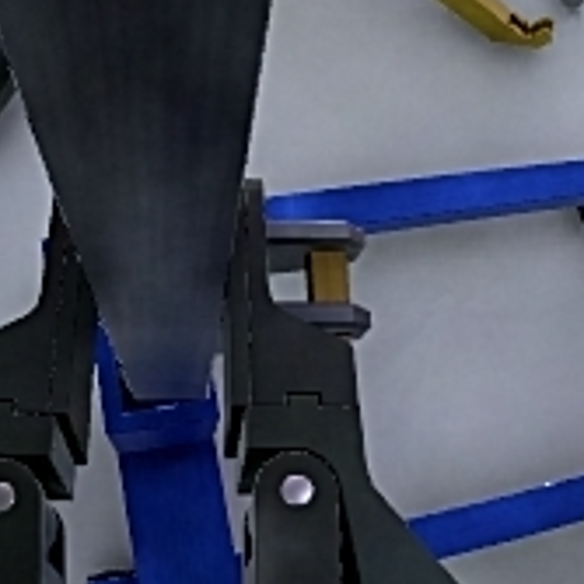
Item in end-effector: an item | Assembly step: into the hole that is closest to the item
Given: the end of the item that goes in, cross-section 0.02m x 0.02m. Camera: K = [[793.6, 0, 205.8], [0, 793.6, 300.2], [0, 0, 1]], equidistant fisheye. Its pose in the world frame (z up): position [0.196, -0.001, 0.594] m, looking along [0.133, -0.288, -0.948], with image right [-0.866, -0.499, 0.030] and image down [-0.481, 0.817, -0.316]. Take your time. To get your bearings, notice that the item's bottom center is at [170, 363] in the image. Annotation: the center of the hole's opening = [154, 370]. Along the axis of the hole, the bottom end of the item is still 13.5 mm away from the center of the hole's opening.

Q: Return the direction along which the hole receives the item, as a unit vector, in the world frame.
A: [0.00, 0.00, -1.00]
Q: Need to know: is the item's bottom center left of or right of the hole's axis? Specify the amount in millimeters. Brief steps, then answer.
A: Bottom at [170, 363], hole at [154, 370]
Gap along the axis ≈ 13.5 mm
Pushed straight in, it lands at [171, 374]
Its miss has a component of 16.8 px right
Scale that way ≈ 3.58 px/mm
Offset = 16.8 / 3.58 = 4.7 mm
Answer: Right, 4.7 mm
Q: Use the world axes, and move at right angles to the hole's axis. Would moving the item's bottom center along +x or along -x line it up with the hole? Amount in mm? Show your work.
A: Move right ≈ -4.7 mm, along [-0.87, -0.50, 0.00]
Move down in the image ≈ -1.1 mm, along [-0.50, 0.87, 0.00]
x: -4.7 × -0.87 + -1.1 × -0.5 = 4.6 mm
Answer: +x, 4.6 mm
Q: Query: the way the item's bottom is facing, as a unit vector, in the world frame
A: [0.01, -0.02, -1.00]
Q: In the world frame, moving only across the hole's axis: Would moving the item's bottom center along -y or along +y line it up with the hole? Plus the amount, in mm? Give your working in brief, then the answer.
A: Move right ≈ -4.7 mm, along [-0.87, -0.50, 0.00]
Move down in the image ≈ -1.1 mm, along [-0.50, 0.87, 0.00]
y: -4.7 × -0.5 + -1.1 × 0.87 = 1.4 mm
Answer: +y, 1.4 mm
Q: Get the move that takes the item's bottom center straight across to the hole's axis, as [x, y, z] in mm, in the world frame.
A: [4.6, 1.4, 0.0]
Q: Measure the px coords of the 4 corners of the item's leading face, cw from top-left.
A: [133, 326], [208, 326], [208, 400], [131, 400]
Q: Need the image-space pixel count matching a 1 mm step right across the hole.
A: 3.6
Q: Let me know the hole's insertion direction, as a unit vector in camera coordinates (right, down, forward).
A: [-0.03, 0.32, 0.95]
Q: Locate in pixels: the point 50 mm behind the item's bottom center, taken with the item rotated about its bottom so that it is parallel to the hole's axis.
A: [167, 303]
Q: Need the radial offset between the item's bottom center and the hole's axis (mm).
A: 4.8 mm
